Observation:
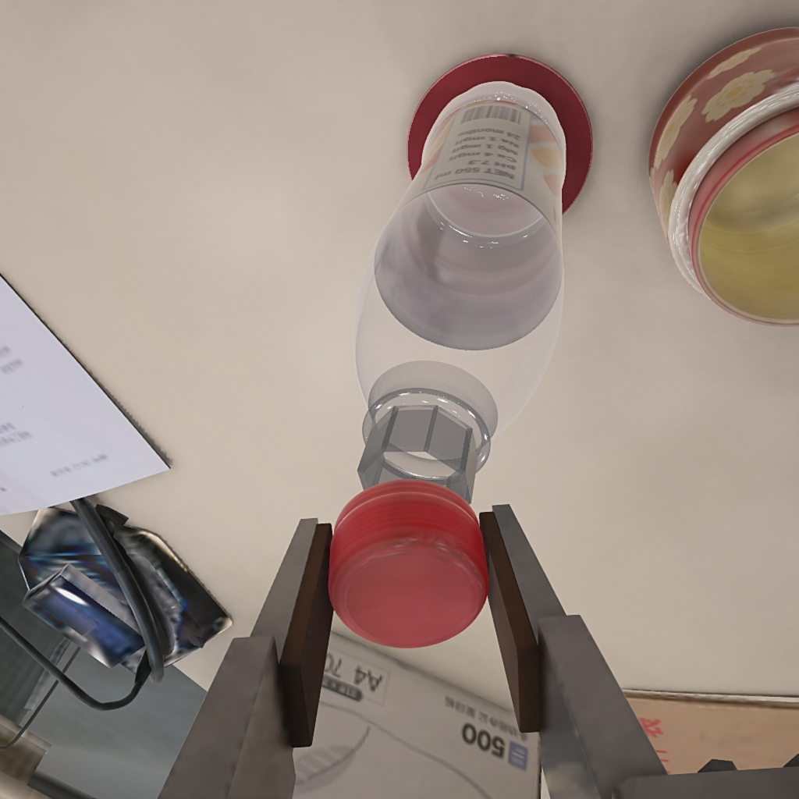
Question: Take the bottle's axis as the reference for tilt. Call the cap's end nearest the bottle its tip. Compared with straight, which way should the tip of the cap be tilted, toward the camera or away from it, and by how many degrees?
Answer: Toward the camera, 12.7°
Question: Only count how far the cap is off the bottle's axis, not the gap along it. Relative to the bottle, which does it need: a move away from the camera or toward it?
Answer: toward
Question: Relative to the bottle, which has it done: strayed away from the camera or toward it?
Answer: away
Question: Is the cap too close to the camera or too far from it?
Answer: Too far
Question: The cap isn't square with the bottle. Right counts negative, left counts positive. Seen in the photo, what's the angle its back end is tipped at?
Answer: -10.3°
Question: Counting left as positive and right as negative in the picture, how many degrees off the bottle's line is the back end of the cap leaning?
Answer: -10.3°
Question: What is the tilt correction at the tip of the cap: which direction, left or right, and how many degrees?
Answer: Right, 10.3°
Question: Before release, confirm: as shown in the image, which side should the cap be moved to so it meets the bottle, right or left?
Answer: Left
